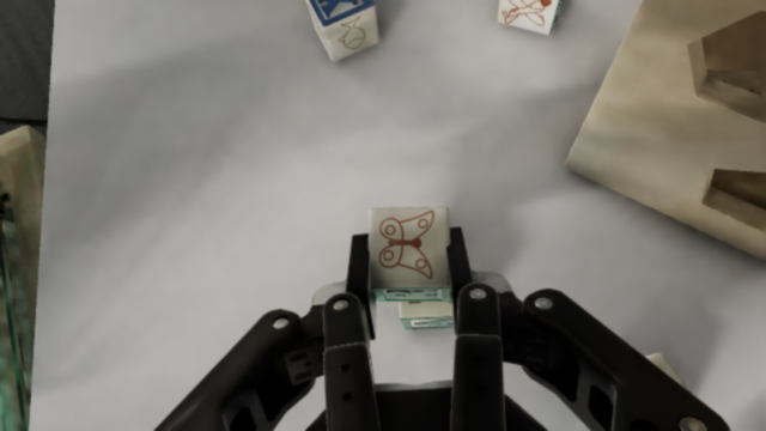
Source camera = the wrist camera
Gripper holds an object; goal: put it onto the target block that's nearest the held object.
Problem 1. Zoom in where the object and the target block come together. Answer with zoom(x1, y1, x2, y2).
zoom(320, 160, 510, 350)
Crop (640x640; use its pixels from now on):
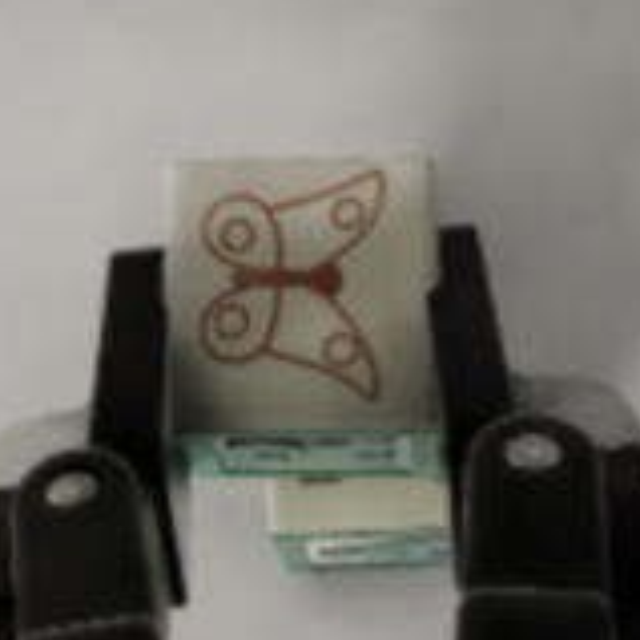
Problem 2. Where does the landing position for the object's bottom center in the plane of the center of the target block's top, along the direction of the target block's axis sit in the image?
[316, 358]
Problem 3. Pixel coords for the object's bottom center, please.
[315, 355]
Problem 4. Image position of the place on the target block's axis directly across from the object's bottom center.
[383, 403]
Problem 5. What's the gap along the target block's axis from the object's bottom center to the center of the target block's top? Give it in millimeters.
Can't tell exactly when looking along the axis: roughly 0 to 11 mm. A side view would help.
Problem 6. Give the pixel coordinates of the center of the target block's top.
[383, 405]
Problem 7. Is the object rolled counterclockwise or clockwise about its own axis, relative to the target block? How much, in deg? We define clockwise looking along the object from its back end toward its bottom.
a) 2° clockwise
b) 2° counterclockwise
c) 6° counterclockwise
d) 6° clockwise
a
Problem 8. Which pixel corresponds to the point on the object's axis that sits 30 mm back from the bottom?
[302, 289]
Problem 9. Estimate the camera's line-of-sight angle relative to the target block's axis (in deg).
14°
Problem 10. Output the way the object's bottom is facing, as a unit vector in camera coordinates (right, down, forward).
[0.10, 0.33, 0.94]
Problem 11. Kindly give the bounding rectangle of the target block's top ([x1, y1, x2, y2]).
[257, 277, 517, 539]
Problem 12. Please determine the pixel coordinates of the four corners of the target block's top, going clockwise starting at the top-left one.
[257, 291], [495, 277], [517, 527], [266, 539]
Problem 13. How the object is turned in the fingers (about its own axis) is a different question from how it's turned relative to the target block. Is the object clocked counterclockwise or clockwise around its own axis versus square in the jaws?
clockwise
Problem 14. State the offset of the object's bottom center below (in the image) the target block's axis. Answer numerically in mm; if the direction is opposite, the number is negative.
-6.3
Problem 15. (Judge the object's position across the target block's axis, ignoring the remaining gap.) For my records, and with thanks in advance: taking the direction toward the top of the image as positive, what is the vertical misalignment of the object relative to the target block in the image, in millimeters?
+6.3 mm
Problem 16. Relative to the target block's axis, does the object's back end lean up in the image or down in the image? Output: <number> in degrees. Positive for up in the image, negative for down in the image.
-2
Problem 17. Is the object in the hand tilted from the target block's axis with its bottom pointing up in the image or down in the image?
up
